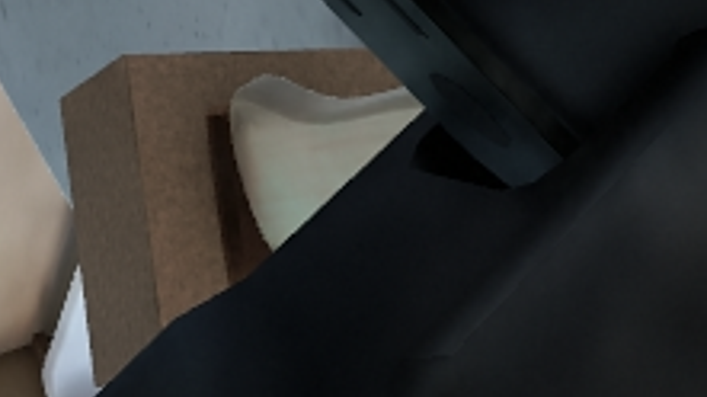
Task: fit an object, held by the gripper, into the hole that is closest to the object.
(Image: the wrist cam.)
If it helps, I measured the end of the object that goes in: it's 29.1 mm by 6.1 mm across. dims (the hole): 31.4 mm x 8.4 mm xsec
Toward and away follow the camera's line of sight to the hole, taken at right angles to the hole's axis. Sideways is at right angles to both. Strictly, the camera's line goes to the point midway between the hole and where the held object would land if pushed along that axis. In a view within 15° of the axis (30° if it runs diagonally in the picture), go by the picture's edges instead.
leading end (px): (255, 171)
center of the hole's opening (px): (240, 198)
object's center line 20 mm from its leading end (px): (300, 175)
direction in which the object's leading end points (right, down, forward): [-0.42, 0.02, 0.91]
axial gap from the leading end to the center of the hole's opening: 6.4 mm
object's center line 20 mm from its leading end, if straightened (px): (315, 141)
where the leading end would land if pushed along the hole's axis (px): (237, 180)
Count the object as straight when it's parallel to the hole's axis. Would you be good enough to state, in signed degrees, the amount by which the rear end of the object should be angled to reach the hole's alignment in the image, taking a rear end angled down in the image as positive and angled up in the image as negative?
-10°
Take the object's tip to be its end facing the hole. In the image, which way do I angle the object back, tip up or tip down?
Tip down
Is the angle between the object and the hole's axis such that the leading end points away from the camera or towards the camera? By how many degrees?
12 deg away
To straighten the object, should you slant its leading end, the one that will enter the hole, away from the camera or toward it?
toward
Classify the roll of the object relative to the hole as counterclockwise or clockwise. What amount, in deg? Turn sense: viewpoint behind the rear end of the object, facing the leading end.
15 deg counterclockwise
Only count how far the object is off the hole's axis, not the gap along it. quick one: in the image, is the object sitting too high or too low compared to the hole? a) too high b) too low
a
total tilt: 16 deg
